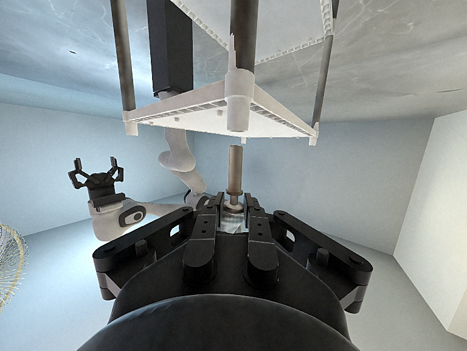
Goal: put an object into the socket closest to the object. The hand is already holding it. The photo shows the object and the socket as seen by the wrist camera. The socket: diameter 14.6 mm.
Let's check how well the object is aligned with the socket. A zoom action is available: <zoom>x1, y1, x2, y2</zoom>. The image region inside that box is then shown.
<zoom>190, 100, 290, 200</zoom>
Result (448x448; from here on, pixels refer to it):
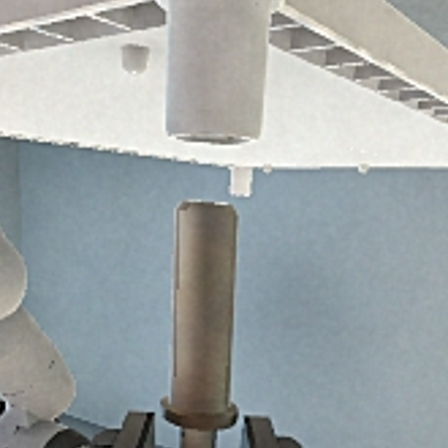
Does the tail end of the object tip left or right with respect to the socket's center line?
Left
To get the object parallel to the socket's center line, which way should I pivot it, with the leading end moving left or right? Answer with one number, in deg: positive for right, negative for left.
-2
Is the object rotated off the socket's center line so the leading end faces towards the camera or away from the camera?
Towards
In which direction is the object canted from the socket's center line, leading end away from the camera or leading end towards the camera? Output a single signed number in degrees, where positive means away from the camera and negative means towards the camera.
-6
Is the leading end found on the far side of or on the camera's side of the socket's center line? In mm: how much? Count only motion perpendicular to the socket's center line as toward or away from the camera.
Hard to tell from this view: somewhere between 3.0 mm to the camera's side and 20.0 mm to the far side. I'd look again from closer, or from another side.
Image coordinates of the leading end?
(207, 200)
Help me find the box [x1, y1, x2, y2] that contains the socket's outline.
[177, 135, 249, 143]
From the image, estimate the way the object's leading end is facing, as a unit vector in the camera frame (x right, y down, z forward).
[0.07, -0.95, -0.31]
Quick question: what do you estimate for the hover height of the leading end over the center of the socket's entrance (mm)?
12.4 mm
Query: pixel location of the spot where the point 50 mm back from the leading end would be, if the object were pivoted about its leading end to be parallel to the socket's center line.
(197, 422)
